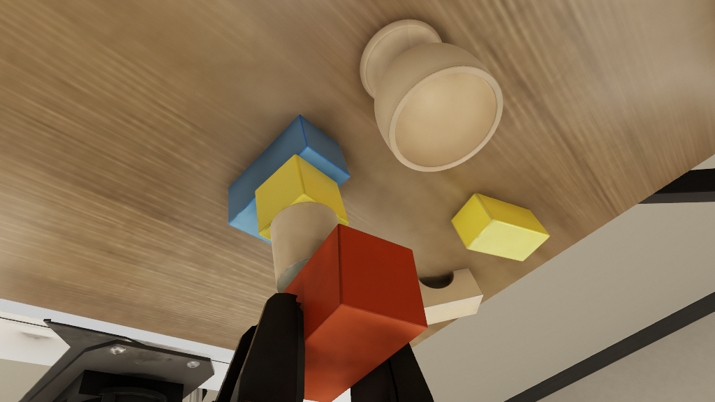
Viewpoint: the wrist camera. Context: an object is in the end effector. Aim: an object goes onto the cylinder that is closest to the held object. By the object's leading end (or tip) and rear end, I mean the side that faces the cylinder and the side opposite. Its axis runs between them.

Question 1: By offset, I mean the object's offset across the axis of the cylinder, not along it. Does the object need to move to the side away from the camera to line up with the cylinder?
Yes

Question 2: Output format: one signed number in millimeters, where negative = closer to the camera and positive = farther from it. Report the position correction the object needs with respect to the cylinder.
4.1

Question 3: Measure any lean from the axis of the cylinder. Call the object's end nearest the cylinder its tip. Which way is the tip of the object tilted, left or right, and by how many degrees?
Right, 10 degrees

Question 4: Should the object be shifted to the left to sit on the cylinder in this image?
Yes

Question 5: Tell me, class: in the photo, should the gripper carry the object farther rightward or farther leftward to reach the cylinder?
It should carry it farther leftward.

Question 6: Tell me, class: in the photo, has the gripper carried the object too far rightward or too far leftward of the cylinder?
It has carried it too far rightward.
